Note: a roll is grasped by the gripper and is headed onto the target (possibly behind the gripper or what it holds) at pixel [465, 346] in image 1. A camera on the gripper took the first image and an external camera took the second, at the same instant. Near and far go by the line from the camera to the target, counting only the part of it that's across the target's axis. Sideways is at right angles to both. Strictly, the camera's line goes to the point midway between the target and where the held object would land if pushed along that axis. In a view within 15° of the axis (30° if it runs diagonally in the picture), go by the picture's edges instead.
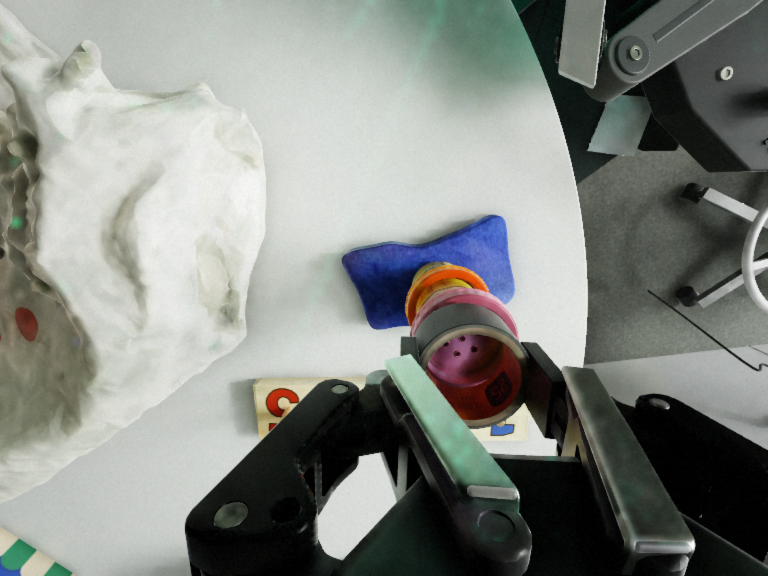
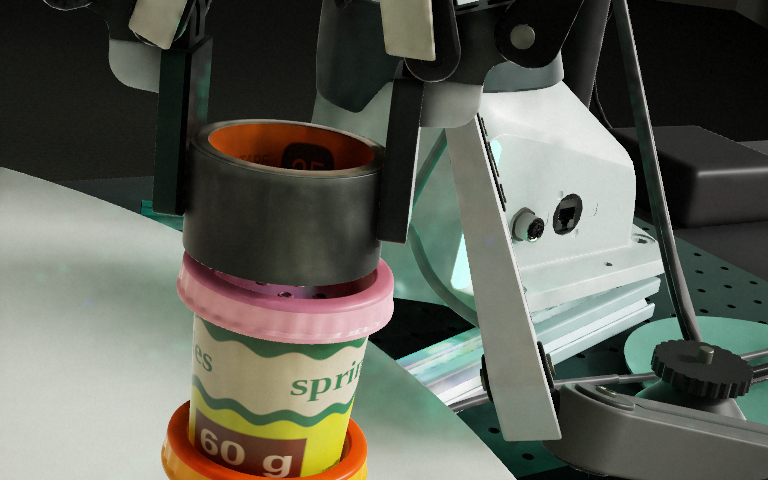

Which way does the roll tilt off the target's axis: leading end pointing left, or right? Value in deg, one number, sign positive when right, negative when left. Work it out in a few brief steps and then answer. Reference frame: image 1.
Leading end at [462, 350]
20 mm back along its center line: [470, 371]
If it were straight, that would be at [471, 371]
The difference has a component of 0.9 px left
At about 2.48 px/mm, that's 0.9 / 2.48 = 0.4 mm
Its back end leans asin(0.4 / 20) = 1° that way, so its leading end points right
=> 1
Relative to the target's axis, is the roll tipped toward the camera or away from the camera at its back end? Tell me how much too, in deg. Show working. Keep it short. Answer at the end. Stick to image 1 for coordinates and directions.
Leading end at [462, 350]
20 mm back along its center line: [470, 371]
If it were straight, that would be at [471, 371]
The difference has a component of 0.7 px toward the camera
At about 2.21 px/mm, that's 0.7 / 2.21 = 0.3 mm
Its back end leans asin(0.3 / 20) = 1° that way, so its leading end points away from the camera
=> Toward, 1 deg
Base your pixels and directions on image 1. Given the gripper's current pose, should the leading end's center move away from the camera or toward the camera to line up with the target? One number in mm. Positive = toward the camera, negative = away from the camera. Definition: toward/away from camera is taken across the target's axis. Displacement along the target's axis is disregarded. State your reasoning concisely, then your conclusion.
Image 1: leading end at [462, 350], target at [465, 346]
Image 2: leading end at [281, 249], target at [289, 259]
Let g be the gap along the axis, d the offset away from image 1's camera, and s the offset to the right in image 1
s ≈ -2.3 mm
In image 1 it looks 1.3 mm out along the axis: 0.45 g + 0.89 d + 0.01 s = 1.3
In image 2 it looks 2.2 mm out along the axis: 0.93 g - 0.34 d + 0.13 s = 2.2
Solving: g = 2.7 mm, d = 0.1 mm
=> 0.1
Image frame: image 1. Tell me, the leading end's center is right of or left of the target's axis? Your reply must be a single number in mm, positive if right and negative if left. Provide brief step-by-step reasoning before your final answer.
Leading end at [462, 350], target at [465, 346]
Gap along the axis ≈ 2.7 mm
Pushed straight on, it lands at [461, 348]
Its miss has a component of 5.1 px left
Scale that way ≈ 2.17 px/mm
Offset = 5.1 / 2.17 = 2.4 mm
=> -2.4
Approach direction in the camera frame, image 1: [0.01, -0.27, 0.96]
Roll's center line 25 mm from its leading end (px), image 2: [291, 146]
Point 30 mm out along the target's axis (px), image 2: [304, 137]
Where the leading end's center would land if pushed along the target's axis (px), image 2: [280, 260]
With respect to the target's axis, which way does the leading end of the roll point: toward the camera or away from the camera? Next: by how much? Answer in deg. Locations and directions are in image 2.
Toward, 1 deg
